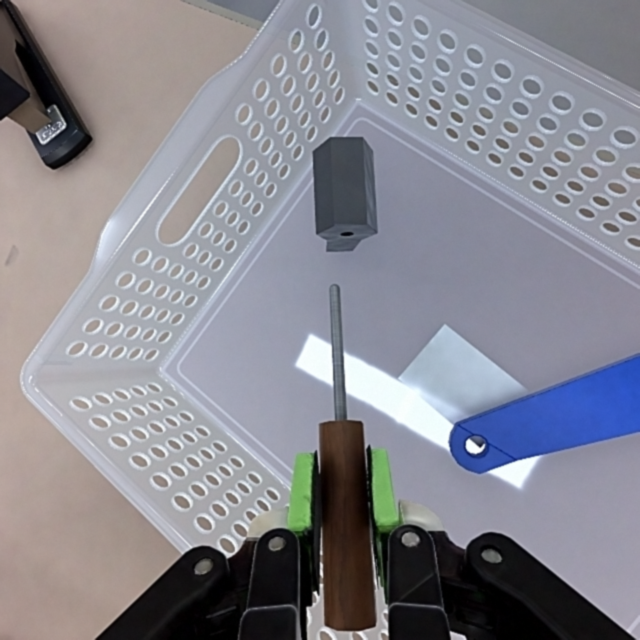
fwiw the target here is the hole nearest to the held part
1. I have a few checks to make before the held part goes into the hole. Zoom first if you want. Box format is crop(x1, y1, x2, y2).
crop(270, 210, 420, 360)
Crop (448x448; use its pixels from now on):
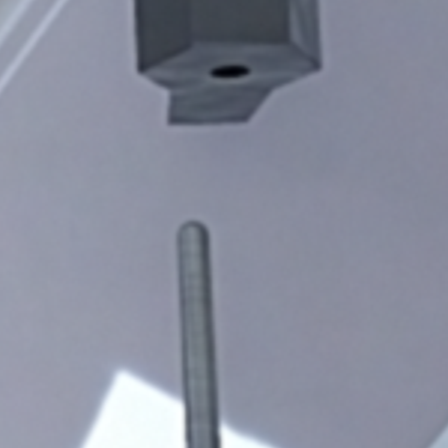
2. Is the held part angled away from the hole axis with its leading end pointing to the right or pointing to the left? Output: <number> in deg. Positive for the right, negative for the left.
-1
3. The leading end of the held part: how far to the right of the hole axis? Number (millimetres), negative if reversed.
-7
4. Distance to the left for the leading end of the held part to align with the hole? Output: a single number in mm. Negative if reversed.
-7
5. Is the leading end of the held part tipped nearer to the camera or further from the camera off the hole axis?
Further
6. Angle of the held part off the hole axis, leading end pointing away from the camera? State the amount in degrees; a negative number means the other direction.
17
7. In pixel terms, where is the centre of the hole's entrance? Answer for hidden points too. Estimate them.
(230, 72)
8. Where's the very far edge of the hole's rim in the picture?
(230, 78)
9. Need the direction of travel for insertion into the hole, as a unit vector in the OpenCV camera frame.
[-0.04, -0.99, 0.10]
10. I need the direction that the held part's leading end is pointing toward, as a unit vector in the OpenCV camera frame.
[-0.03, -0.92, 0.38]
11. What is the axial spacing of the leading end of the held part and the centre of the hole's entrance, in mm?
23 mm
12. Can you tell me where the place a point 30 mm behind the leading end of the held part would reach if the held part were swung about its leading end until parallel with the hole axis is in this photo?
(201, 419)
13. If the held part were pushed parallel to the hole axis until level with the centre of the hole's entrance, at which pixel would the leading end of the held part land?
(185, 78)
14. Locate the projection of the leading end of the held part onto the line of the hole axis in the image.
(237, 217)
